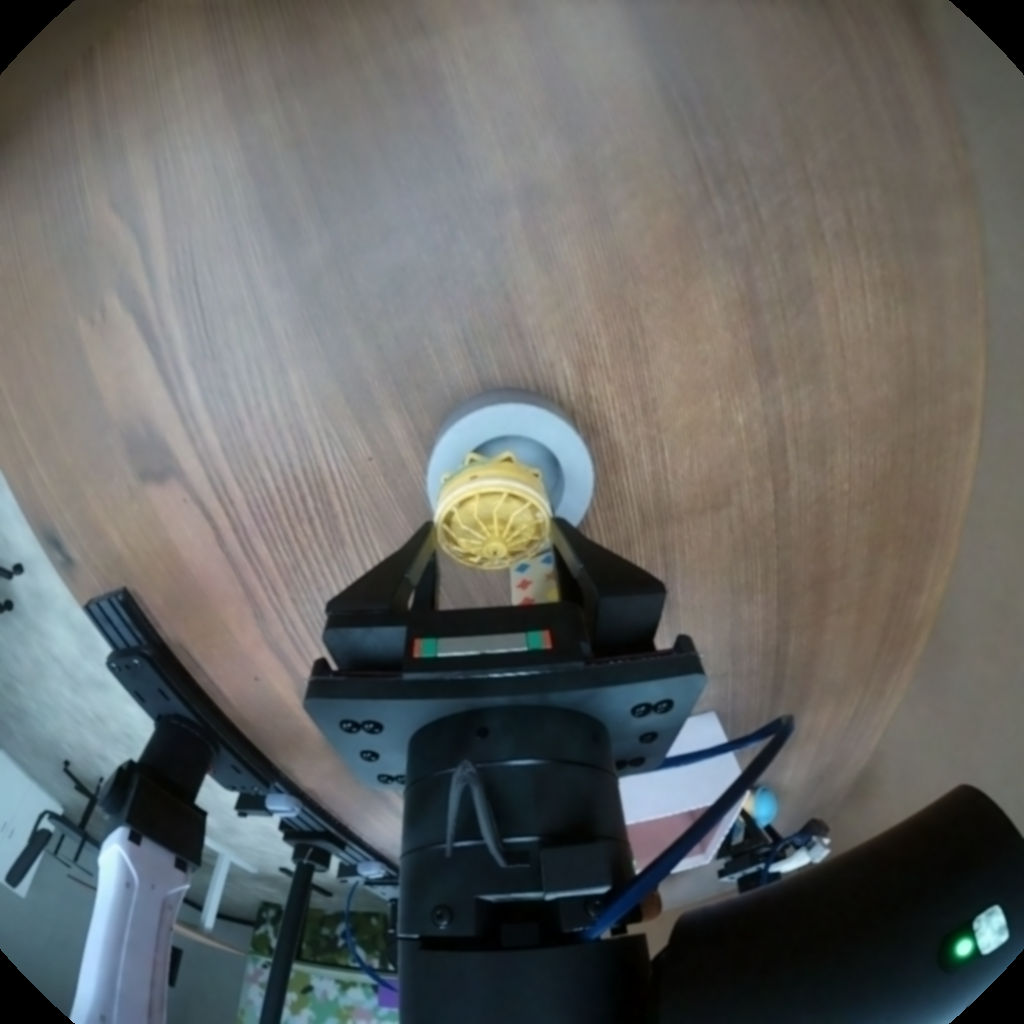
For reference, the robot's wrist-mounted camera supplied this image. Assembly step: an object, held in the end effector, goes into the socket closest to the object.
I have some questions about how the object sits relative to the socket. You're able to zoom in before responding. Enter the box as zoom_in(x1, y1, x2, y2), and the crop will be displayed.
zoom_in(340, 370, 600, 630)
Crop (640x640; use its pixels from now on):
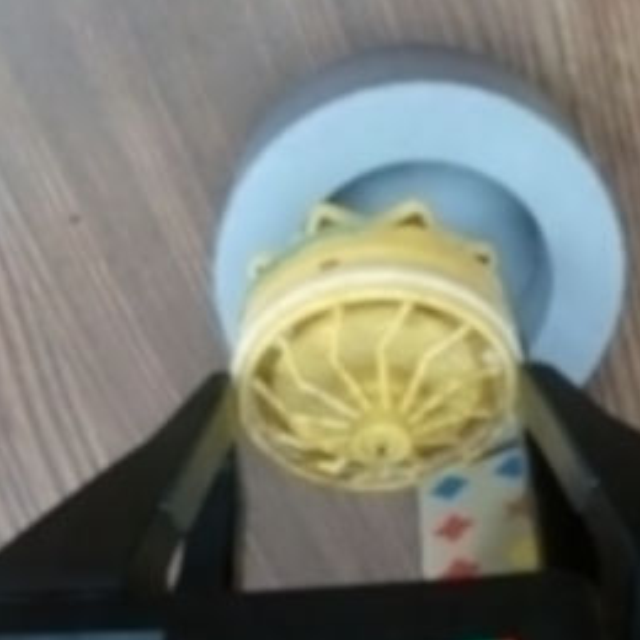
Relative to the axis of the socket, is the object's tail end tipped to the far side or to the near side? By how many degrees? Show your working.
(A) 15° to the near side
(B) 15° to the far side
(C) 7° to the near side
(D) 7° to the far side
Leading end at (374, 304)
30 mm back along its center line: (380, 419)
If it were straight, that would be at (376, 382)
The difference has a component of 40.5 px to the far side
At about 5.23 px/mm, that's 40.5 / 5.23 = 7.7 mm
Its tail end leans asin(7.7 / 30) = 15° that way, so its leading end points to the near side
So: B
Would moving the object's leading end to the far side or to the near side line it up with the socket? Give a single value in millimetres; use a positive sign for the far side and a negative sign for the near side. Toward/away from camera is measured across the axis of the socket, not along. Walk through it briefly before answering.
Leading end at (374, 304), socket at (421, 287)
Gap along the axis ≈ 9.0 mm
Pushed straight in, it lands at (373, 285)
Its miss has a component of 5.5 px to the near side
Scale that way ≈ 4.69 px/mm
Offset = 5.5 / 4.69 = 1.2 mm
So: +1.2
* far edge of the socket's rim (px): (428, 403)
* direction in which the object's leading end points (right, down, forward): [-0.07, -0.67, 0.74]
